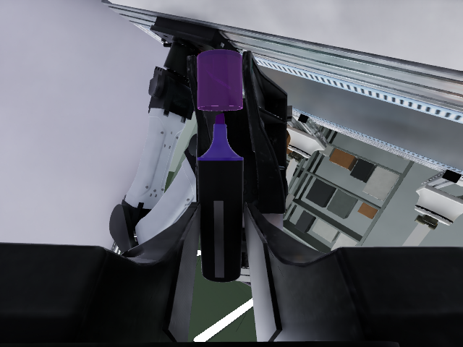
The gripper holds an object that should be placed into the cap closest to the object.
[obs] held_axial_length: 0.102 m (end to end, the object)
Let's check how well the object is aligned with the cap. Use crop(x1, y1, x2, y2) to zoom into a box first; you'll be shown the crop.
crop(170, 60, 270, 160)
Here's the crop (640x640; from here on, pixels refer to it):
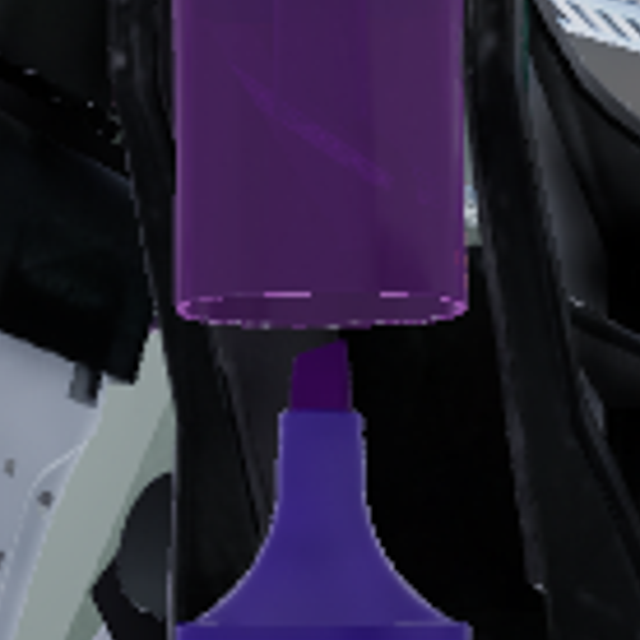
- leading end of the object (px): [321, 340]
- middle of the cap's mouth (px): [321, 310]
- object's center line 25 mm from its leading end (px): [323, 613]
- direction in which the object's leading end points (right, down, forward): [0.00, -1.00, -0.09]
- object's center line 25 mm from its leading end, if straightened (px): [323, 613]
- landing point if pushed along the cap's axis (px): [321, 307]
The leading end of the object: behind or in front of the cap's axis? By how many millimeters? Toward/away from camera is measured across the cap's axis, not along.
Can't tell exactly from this view: probably between 5.0 mm in front and 6.0 mm behind. A closer look or another angle would help.
